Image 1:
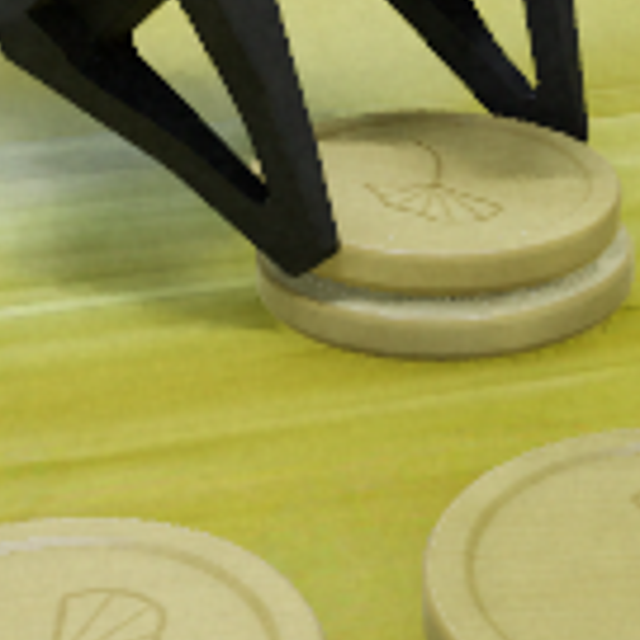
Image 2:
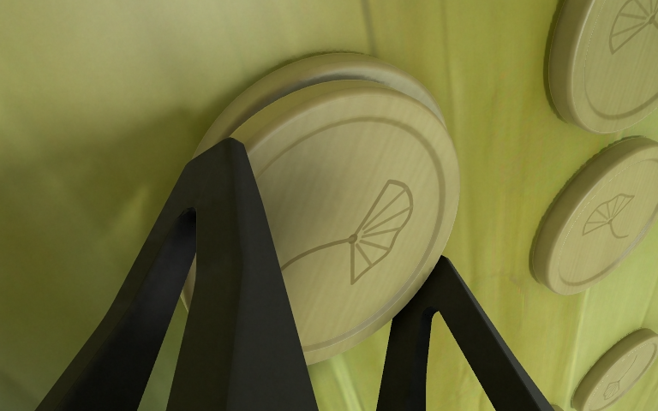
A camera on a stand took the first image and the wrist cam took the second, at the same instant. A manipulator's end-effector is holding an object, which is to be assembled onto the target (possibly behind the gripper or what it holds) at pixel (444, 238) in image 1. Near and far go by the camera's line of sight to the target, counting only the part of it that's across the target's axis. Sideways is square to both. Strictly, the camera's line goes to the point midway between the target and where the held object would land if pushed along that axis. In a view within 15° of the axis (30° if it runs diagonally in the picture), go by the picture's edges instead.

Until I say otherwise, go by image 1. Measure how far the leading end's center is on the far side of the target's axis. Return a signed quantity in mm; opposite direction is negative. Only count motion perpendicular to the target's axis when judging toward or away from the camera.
5.2

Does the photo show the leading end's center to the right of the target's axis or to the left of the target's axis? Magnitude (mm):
2.2 mm left

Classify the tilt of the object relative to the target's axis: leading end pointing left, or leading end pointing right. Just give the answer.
left

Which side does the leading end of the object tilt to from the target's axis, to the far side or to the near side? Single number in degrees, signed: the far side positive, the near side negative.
2

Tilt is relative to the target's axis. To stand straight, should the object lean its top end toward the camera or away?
away
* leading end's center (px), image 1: (433, 214)
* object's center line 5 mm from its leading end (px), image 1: (433, 192)
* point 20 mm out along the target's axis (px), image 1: (442, 146)
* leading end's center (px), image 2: (323, 227)
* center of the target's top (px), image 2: (335, 208)
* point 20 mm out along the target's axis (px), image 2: (377, 252)
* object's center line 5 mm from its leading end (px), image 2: (333, 236)
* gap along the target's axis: 3.1 mm
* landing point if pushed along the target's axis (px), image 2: (317, 220)
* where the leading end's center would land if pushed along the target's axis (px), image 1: (433, 228)
